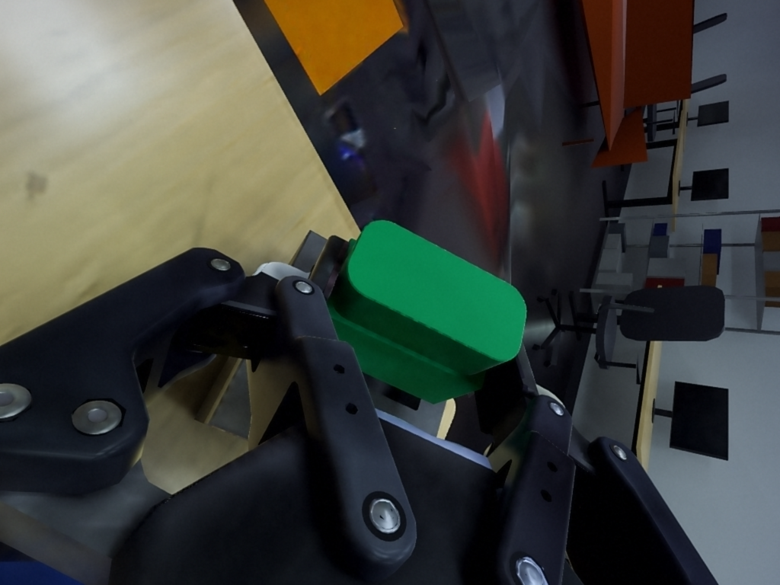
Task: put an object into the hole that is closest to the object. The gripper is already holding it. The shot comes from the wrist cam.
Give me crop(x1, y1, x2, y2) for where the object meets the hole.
crop(200, 230, 500, 530)
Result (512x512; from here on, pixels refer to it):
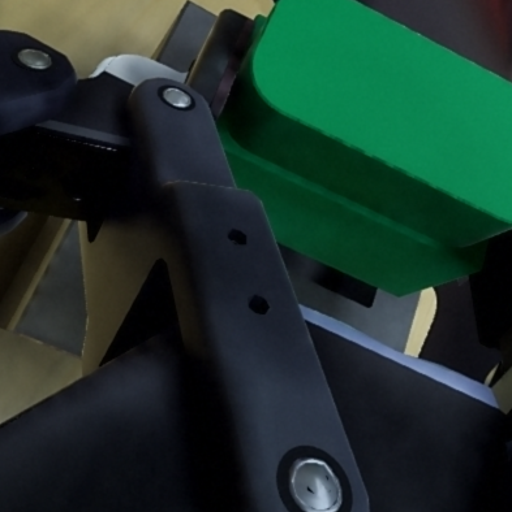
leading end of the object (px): (308, 190)
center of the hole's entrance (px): (286, 199)
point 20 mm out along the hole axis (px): (318, 185)
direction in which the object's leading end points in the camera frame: [-0.34, 0.38, 0.86]
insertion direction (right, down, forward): [-0.42, 0.27, 0.86]
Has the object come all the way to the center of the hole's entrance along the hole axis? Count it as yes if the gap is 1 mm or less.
no
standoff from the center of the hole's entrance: 9.4 mm
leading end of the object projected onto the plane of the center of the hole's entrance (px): (294, 196)
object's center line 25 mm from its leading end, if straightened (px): (354, 170)
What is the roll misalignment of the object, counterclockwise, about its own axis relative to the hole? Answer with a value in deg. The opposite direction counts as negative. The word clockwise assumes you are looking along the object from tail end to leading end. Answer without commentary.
-1
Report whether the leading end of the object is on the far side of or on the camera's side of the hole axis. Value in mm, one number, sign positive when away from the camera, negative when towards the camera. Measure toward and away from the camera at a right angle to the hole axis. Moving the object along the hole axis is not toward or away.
+2.3
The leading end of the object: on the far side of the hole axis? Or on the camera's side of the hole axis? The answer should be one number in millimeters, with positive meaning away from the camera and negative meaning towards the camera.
+2.3
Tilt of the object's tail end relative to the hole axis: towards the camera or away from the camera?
towards
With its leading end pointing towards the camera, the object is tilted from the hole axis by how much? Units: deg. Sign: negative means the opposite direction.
-2
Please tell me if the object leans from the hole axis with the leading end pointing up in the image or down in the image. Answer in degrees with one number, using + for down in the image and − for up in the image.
+7
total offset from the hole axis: 2.3 mm
